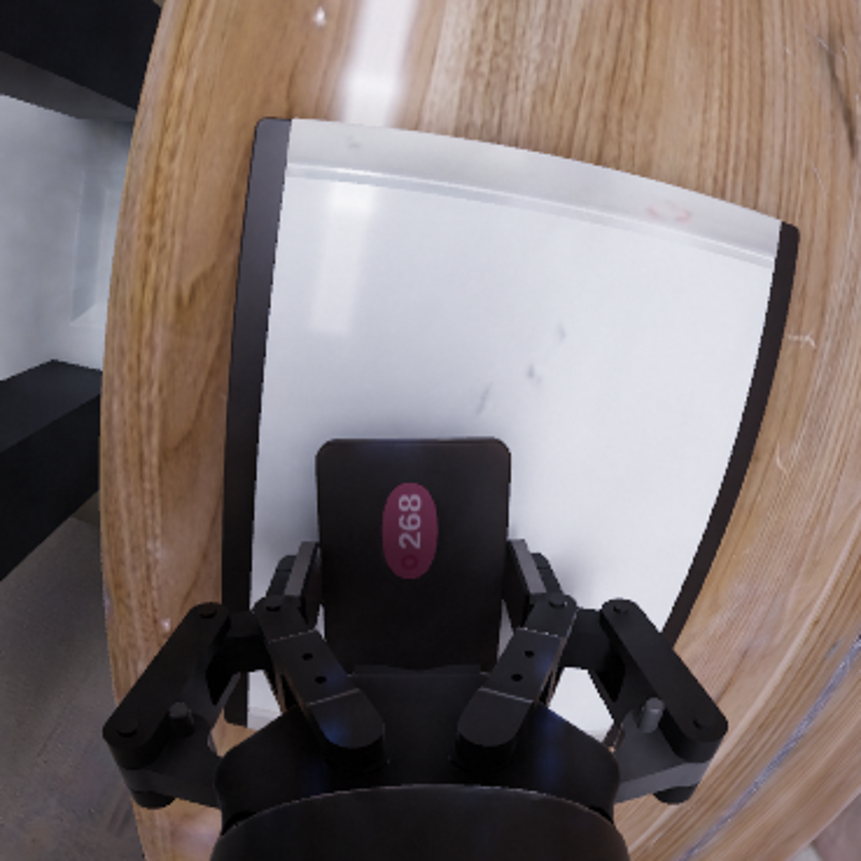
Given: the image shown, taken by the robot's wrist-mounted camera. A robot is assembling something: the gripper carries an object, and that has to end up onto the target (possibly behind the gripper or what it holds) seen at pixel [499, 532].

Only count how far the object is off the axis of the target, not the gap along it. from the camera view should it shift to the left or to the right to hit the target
to the right
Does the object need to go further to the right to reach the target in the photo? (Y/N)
Y
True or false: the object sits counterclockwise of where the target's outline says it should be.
True.
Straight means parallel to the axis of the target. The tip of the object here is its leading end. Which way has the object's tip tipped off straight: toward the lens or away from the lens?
Away from the lens, by 7°.
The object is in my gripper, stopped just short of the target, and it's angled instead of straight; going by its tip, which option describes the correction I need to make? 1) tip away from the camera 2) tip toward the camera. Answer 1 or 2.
2
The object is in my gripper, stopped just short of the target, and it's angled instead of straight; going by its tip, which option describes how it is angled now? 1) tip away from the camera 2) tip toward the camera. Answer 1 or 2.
1
